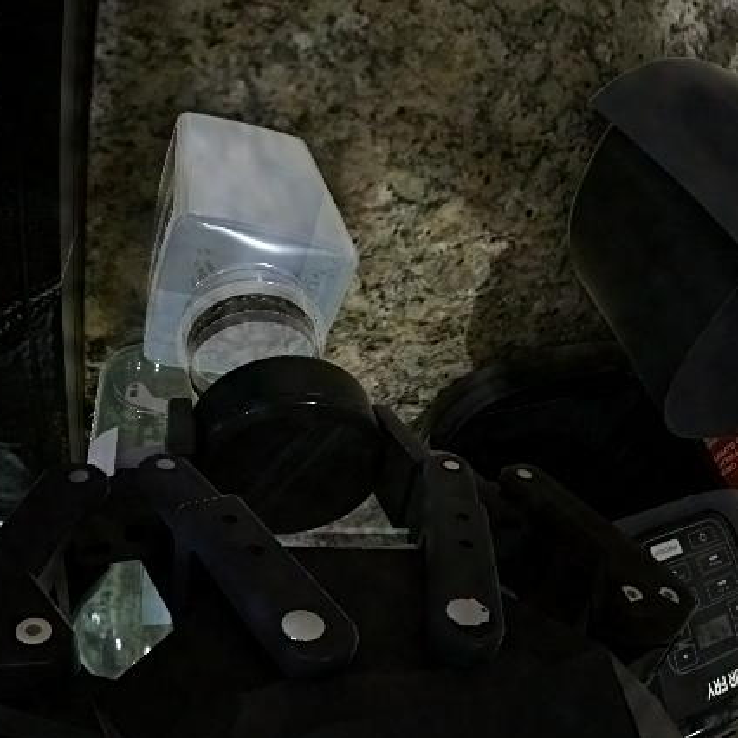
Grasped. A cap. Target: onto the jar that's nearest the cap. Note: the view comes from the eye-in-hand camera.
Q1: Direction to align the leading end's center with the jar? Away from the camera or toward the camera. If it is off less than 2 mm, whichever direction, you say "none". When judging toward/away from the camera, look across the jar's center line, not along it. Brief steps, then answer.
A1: Leading end at (281,428), jar at (255,373)
Gap along the axis ≈ 34.0 mm
Pushed straight on, it lands at (269,352)
Its miss has a component of 18.6 px toward the camera
Scale that way ≈ 2.14 px/mm
Offset = 18.6 / 2.14 = 8.7 mm
Final answer: Away

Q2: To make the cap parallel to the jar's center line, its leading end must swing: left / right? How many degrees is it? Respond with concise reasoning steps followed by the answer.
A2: Leading end at (281,428)
10 mm back along its center line: (285,453)
If it were straight, that would be at (285,455)
The difference has a component of 0.6 px right
At about 3.52 px/mm, that's 0.6 / 3.52 = 0.2 mm
Its back end leans asin(0.2 / 10) = 1° that way, so its leading end points left
Final answer: Right, 1°
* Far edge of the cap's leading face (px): (288,487)
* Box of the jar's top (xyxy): [185, 318, 324, 419]
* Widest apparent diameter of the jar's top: 139 px
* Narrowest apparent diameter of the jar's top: 101 px
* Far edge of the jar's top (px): (262,419)
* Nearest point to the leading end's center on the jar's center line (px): (264,449)
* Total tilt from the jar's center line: 6°
